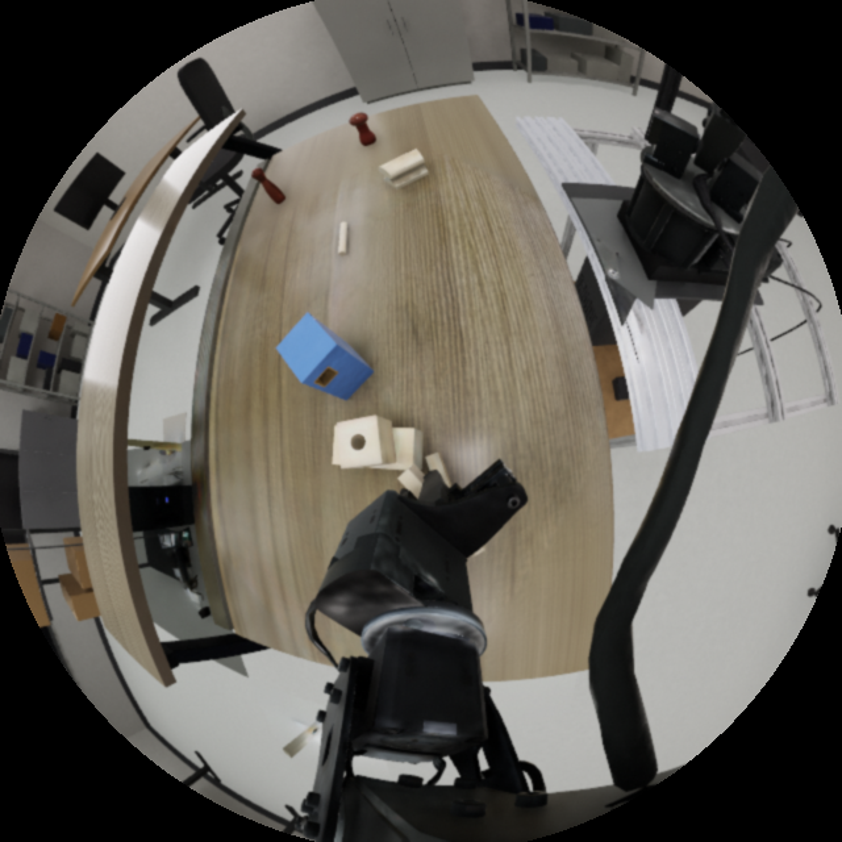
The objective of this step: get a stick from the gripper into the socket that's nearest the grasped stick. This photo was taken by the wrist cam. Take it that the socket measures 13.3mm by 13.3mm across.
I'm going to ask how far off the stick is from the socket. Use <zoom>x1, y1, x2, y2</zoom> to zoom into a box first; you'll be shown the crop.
<zoom>260, 320, 450, 510</zoom>
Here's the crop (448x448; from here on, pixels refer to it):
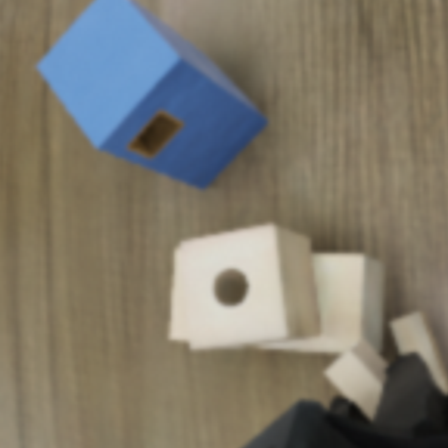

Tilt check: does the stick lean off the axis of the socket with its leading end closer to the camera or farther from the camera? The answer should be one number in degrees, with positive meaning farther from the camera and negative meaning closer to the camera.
-12

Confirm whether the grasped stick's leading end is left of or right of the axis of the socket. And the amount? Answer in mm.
0.3 mm left

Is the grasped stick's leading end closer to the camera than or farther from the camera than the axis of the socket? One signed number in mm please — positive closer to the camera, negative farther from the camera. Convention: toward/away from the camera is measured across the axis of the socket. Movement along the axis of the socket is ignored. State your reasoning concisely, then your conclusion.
Leading end at (343, 354), socket at (156, 135)
Gap along the axis ≈ 88.6 mm
Pushed straight in, it lands at (147, 126)
Its miss has a component of 12.7 px closer to the camera
Scale that way ≈ 1.79 px/mm
Offset = 12.7 / 1.79 = 7.1 mm
So: 7.1

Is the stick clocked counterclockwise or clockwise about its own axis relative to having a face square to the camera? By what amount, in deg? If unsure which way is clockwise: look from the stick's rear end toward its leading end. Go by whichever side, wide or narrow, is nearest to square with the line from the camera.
Can't tell exactly from this view: somewhere between 5 deg counterclockwise and 41 deg counterclockwise. I'd look again from closer, or from another side.
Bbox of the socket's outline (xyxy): [129, 113, 181, 155]
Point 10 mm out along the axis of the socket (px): (173, 156)
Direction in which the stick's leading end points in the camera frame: [-0.67, -0.74, 0.04]
